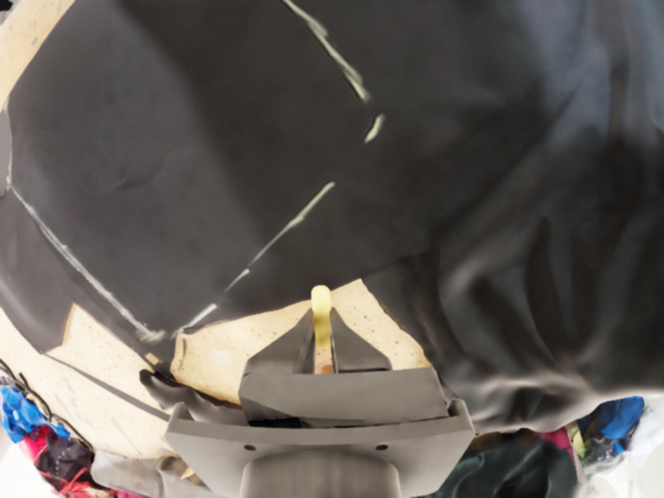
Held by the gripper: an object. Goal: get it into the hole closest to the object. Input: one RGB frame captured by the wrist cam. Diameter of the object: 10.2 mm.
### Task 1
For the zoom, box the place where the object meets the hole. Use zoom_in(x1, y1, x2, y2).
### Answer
zoom_in(270, 270, 390, 390)
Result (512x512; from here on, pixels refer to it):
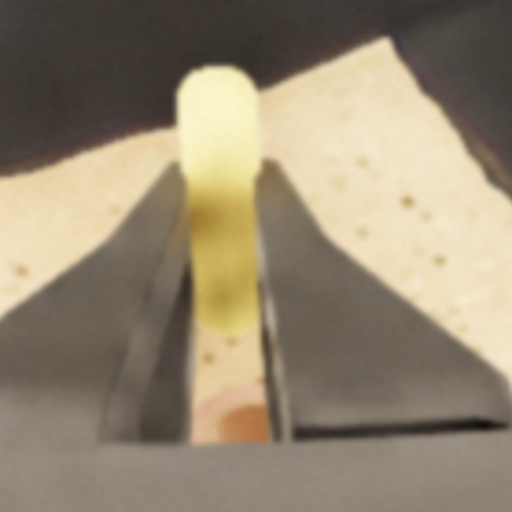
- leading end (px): (230, 326)
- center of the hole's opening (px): (254, 432)
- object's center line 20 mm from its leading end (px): (223, 204)
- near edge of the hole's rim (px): (256, 462)
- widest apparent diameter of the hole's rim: 80 px
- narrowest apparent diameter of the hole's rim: 57 px
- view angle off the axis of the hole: 42°
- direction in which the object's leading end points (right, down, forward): [0.04, 0.96, 0.27]
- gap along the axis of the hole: 2.46 cm
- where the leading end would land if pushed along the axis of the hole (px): (239, 441)
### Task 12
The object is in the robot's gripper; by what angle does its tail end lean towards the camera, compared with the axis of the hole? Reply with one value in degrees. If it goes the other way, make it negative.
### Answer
-9
